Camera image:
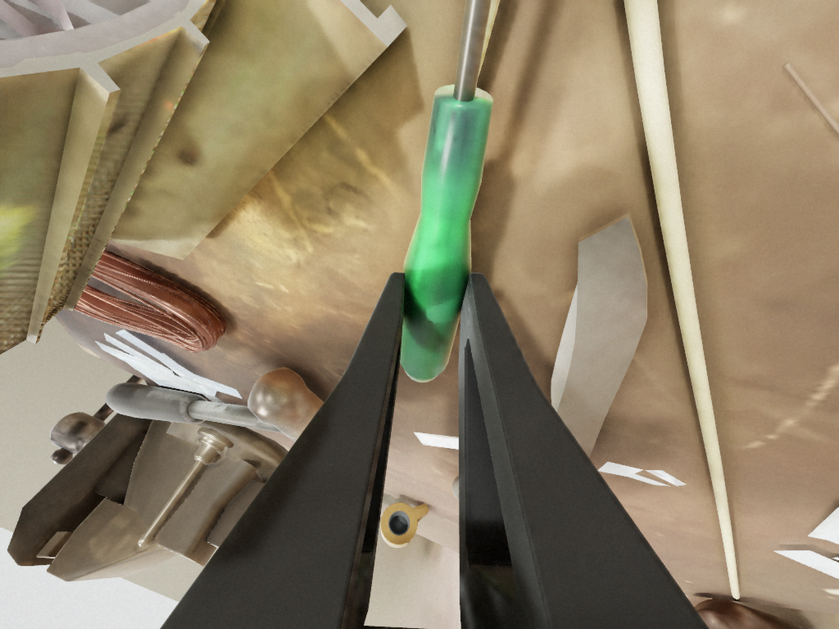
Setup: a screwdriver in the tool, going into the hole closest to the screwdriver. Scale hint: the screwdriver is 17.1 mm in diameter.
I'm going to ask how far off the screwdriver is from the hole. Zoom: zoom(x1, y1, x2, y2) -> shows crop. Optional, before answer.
zoom(260, 229, 660, 629)
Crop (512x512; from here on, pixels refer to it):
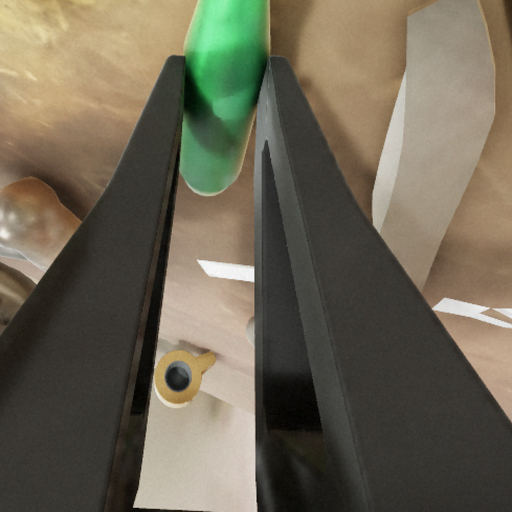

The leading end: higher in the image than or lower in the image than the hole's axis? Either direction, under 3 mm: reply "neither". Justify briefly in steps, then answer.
Leading end at (207, 177), hole at (178, 376)
Gap along the axis ≈ 256.6 mm
Pushed straight in, it lands at (174, 364)
Its miss has a component of 11.4 px up in the image
Scale that way ≈ 1.6 px/mm
Offset = 11.4 / 1.6 = 7.1 mm
Final answer: Higher

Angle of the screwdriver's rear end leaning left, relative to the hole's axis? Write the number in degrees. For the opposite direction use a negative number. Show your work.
Leading end at (207, 177)
50 mm back along its center line: (226, 56)
If it were straight, that would be at (230, 46)
The difference has a component of 4.4 px left
At about 5.05 px/mm, that's 4.4 / 5.05 = 0.9 mm
Its rear end leans asin(0.9 / 50) = 1° that way, so its leading end points right
Final answer: 1

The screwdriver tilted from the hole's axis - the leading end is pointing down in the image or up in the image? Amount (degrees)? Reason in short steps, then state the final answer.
Leading end at (207, 177)
50 mm back along its center line: (226, 56)
If it were straight, that would be at (230, 46)
The difference has a component of 10.4 px down in the image
At about 3.51 px/mm, that's 10.4 / 3.51 = 3.0 mm
Its rear end leans asin(3.0 / 50) = 3° that way, so its leading end points up in the image
Final answer: Up, 3 deg

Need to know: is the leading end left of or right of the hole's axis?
Left

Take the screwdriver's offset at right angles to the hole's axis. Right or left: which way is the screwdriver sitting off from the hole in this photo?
left
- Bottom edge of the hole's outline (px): (177, 390)
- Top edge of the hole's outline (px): (178, 361)
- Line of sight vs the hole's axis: 10 deg
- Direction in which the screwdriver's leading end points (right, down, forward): [-0.07, 0.59, 0.80]
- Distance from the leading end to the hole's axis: 7.7 mm
